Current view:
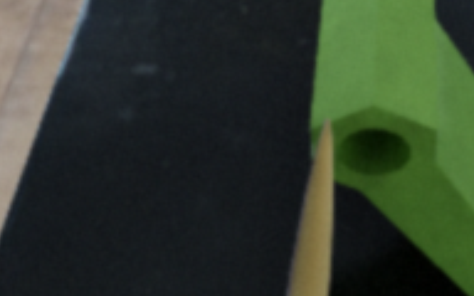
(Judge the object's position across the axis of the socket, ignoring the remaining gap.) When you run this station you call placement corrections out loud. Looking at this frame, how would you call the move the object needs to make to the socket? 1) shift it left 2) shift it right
2
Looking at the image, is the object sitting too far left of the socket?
Yes
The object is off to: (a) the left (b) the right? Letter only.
a
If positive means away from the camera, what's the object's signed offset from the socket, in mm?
-7.8 mm
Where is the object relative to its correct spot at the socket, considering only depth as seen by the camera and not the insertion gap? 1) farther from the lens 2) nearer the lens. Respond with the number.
2
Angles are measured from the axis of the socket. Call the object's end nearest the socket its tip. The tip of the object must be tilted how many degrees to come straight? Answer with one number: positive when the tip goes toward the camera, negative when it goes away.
+6°
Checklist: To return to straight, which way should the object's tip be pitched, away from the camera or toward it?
The tip should be pitched 6° toward the camera.
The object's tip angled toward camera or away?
away
